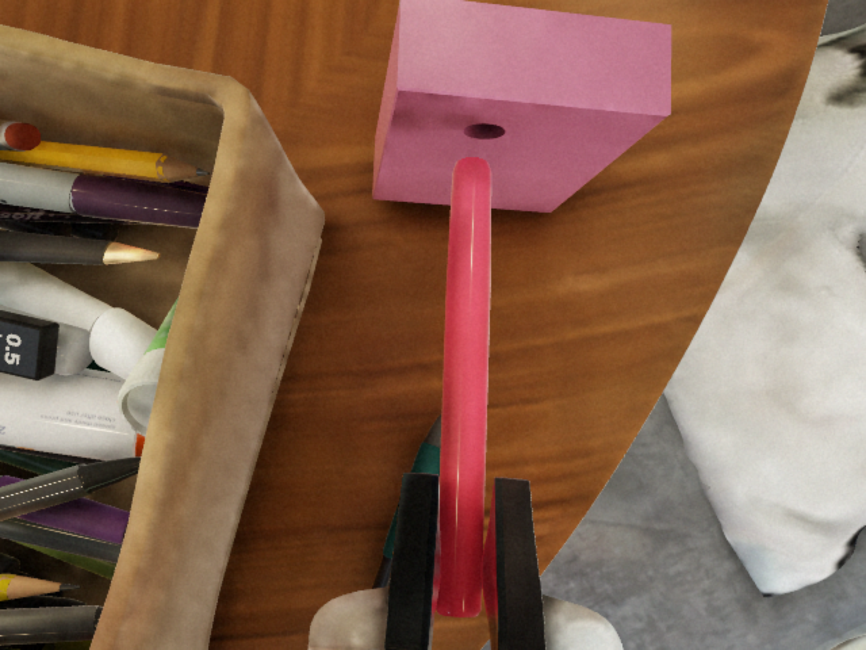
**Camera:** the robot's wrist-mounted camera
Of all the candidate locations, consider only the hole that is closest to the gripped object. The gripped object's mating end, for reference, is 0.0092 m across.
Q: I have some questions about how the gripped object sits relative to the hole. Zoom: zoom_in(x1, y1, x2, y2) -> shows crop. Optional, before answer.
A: zoom_in(330, 50, 640, 360)
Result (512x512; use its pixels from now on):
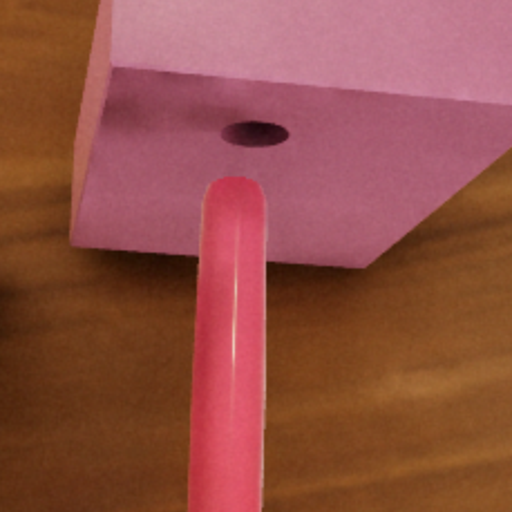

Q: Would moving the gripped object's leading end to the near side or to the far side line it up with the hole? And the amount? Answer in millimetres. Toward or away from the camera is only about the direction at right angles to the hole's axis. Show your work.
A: Leading end at [235, 183], hole at [254, 134]
Gap along the axis ≈ 10.5 mm
Pushed straight in, it lands at [237, 111]
Its miss has a component of 23.2 px to the near side
Scale that way ≈ 2.63 px/mm
Offset = 23.2 / 2.63 = 8.8 mm
So: Far side, 8.8 mm

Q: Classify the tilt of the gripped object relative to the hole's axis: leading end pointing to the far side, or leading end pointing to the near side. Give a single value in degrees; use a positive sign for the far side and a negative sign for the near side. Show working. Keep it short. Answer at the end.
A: If it were straight, the gripped object would be seen about 71° from end-on
It's seen about 62° from end-on
Its tail end leans 71 - 62 = 9° to the near side, so its leading end points to the far side
So: 9

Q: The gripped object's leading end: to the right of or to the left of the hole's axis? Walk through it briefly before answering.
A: Leading end at [235, 183], hole at [254, 134]
Gap along the axis ≈ 10.5 mm
Pushed straight in, it lands at [237, 111]
Its miss has a component of 17.7 px left
Scale that way ≈ 6.95 px/mm
Offset = 17.7 / 6.95 = 2.5 mm
So: Left

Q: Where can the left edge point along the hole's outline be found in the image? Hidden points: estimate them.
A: [219, 134]

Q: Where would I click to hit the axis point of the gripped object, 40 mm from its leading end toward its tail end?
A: [226, 459]

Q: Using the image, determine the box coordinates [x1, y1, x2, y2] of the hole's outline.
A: [219, 121, 289, 147]

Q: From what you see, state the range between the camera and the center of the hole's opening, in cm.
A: 18.3 cm
